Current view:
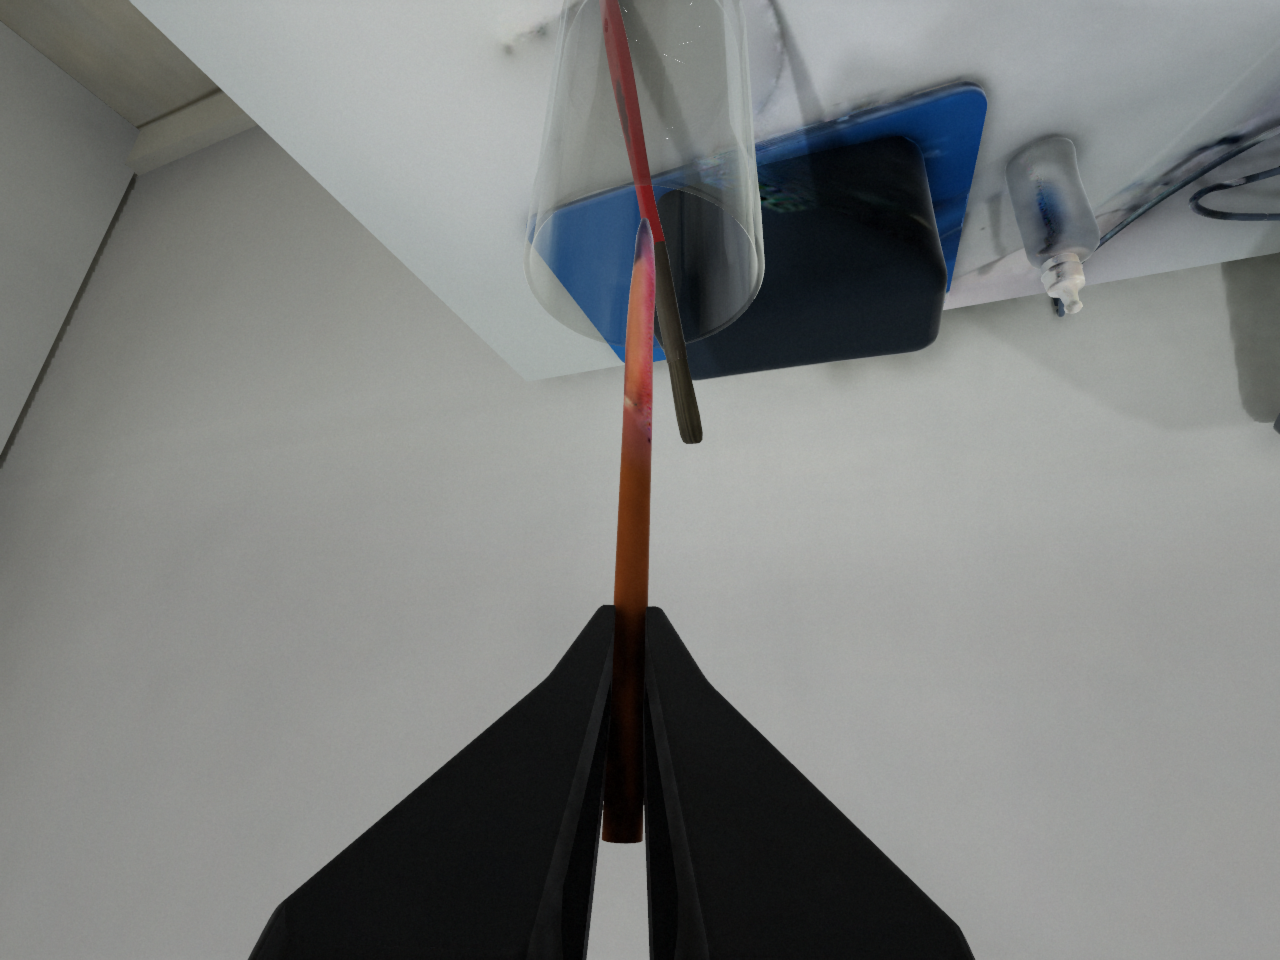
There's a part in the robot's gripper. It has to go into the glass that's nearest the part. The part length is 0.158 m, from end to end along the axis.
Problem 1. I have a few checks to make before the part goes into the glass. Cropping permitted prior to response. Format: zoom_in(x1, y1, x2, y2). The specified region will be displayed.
zoom_in(380, 0, 950, 570)
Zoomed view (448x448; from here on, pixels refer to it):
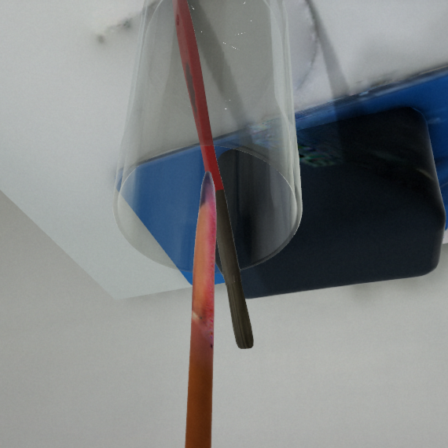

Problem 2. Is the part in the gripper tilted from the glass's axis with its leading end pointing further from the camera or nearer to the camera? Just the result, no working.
Further

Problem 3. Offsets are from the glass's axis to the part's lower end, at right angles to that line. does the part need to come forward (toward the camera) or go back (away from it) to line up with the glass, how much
back, 28 mm

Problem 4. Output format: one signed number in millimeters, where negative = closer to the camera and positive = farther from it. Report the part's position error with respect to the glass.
-28
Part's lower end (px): (208, 172)
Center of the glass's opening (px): (206, 221)
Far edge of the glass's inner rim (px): (204, 272)
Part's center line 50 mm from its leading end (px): (203, 277)
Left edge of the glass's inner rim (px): (118, 217)
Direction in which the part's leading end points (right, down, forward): [0.03, -0.91, 0.42]

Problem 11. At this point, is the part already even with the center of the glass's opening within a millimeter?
Yes
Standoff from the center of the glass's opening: 0 mm
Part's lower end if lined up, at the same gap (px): (206, 222)
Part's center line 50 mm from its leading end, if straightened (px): (203, 285)
